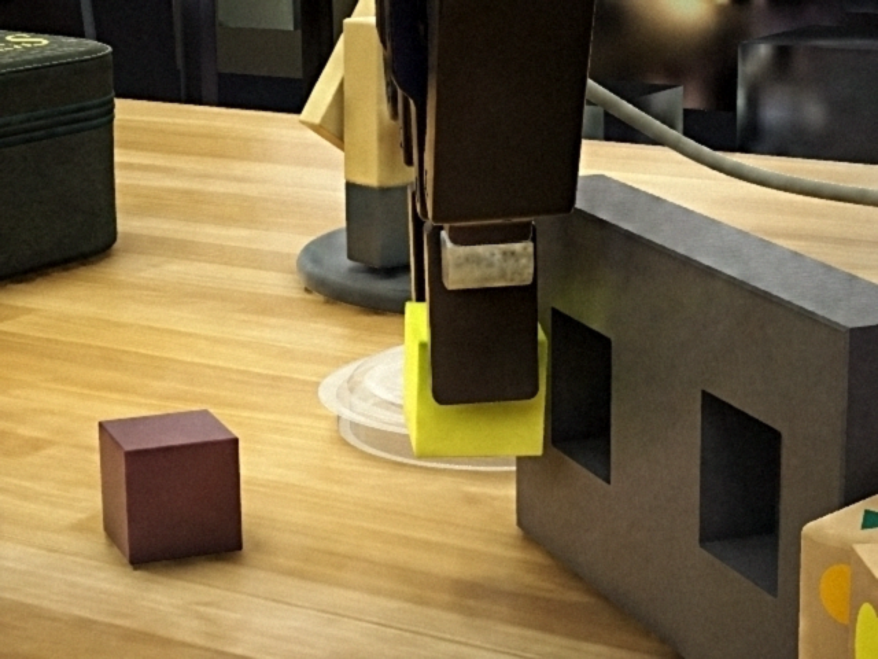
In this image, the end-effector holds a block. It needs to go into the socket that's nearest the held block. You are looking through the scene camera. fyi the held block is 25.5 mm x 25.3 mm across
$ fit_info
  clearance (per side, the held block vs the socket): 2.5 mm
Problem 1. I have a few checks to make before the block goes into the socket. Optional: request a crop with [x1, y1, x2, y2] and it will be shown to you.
[340, 240, 670, 570]
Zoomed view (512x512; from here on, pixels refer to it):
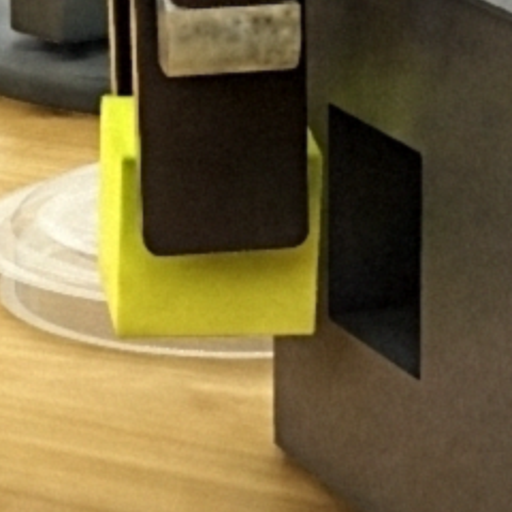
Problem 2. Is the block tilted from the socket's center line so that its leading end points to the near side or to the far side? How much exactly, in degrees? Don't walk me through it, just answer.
near side, 13°
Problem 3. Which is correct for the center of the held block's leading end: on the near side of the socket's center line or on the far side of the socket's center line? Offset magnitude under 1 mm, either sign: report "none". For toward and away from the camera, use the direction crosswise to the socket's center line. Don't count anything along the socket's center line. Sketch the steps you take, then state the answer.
Leading end at (304, 211), socket at (373, 239)
Gap along the axis ≈ 4.6 mm
Pushed straight in, it lands at (335, 208)
Its miss has a component of 33.8 px to the far side
Scale that way ≈ 2.9 px/mm
Offset = 33.8 / 2.9 = 11.7 mm
Final answer: far side
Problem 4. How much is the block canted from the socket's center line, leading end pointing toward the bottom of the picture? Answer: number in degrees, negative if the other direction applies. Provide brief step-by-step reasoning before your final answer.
Leading end at (304, 211)
20 mm back along its center line: (156, 214)
If it were straight, that would be at (165, 227)
The difference has a component of 14.3 px toward the top of the picture
At about 7.5 px/mm, that's 14.3 / 7.5 = 1.9 mm
Its tail end leans asin(1.9 / 20) = 5° that way, so its leading end points toward the bottom of the picture
Final answer: 5
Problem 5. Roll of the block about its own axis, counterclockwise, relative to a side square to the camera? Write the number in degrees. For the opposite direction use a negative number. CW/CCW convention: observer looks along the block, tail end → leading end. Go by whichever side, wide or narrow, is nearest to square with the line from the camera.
-21
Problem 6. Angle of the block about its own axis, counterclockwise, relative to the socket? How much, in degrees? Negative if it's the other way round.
-6
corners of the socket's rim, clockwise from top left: (327, 102), (422, 153), (420, 381), (327, 318)
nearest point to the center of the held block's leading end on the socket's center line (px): (341, 242)
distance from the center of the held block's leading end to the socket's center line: 12.5 mm
